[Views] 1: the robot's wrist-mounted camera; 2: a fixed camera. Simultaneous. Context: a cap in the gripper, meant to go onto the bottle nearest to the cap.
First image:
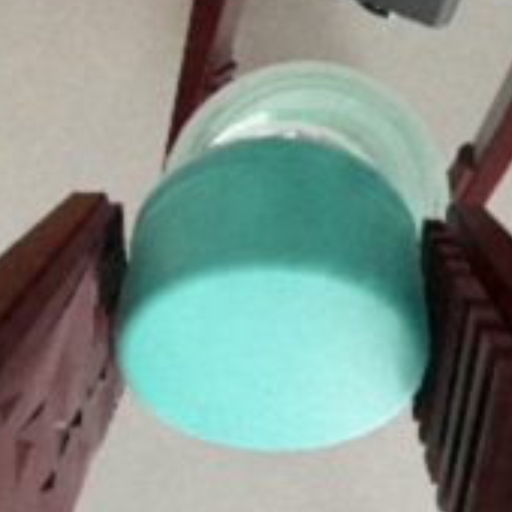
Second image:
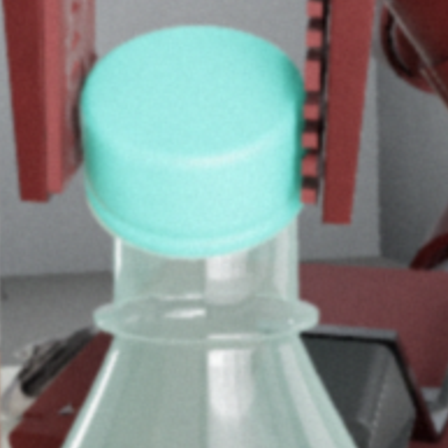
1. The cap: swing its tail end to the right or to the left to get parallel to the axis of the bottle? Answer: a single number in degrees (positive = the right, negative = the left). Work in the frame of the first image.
-2
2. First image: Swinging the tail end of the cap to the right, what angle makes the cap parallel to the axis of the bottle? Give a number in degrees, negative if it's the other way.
-2
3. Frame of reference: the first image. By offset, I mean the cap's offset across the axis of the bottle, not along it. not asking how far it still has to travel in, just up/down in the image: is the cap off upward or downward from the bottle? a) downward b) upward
a
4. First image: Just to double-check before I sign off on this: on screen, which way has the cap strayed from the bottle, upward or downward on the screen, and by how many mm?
Downward, 2.3 mm
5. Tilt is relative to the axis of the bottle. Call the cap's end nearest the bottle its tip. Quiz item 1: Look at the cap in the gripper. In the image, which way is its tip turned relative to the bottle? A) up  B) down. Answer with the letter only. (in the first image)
A
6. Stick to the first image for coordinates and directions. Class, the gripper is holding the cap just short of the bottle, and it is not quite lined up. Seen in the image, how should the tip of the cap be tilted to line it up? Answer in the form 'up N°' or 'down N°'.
down 37°
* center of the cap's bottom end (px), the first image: (273, 257)
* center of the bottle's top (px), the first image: (289, 227)
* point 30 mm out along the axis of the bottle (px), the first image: (274, 246)
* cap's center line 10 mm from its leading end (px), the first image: (271, 321)
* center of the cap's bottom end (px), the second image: (197, 178)
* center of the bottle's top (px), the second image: (206, 308)
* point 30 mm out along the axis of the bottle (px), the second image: (202, 107)
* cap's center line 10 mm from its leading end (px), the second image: (194, 126)
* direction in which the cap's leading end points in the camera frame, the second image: [0.05, 0.80, 0.60]
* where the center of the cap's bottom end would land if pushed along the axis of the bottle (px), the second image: (199, 311)
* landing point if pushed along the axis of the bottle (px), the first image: (284, 243)
